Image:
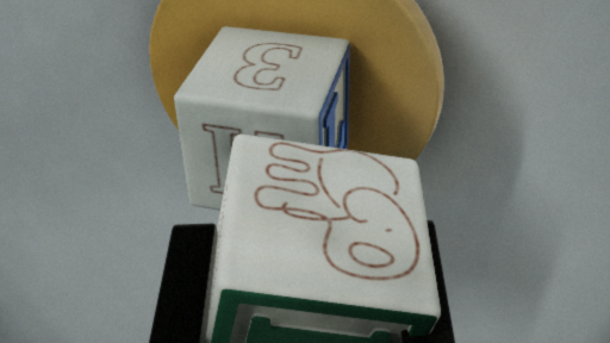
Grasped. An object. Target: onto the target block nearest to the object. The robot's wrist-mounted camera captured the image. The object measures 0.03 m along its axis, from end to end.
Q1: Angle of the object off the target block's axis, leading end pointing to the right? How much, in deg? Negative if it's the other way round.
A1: -15

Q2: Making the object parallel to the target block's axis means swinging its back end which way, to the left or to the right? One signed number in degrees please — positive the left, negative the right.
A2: 15

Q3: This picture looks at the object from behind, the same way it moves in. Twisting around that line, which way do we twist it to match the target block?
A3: Counterclockwise.

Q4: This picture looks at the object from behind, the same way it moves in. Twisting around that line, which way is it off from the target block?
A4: Clockwise.

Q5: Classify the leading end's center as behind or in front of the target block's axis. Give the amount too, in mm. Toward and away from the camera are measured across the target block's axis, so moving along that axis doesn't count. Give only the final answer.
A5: 15.2 mm in front

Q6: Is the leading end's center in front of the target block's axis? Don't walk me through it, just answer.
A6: Yes

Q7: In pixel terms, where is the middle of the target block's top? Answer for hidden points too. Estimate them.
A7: [248, 165]

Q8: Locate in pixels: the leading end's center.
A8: [309, 205]

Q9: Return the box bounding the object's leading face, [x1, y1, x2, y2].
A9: [213, 129, 419, 270]

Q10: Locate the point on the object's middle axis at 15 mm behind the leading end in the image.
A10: [309, 275]

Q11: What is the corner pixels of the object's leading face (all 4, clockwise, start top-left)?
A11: [234, 129], [419, 156], [372, 270], [213, 248]

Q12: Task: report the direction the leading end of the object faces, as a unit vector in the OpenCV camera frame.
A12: [0.03, -0.66, 0.75]

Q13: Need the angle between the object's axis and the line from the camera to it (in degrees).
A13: 47

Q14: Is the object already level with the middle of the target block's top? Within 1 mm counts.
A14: No

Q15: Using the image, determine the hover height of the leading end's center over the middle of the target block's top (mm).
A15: 19.2

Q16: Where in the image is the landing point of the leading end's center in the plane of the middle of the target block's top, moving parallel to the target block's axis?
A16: [333, 140]

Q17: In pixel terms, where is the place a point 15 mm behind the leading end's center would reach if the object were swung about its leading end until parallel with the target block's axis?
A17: [286, 268]
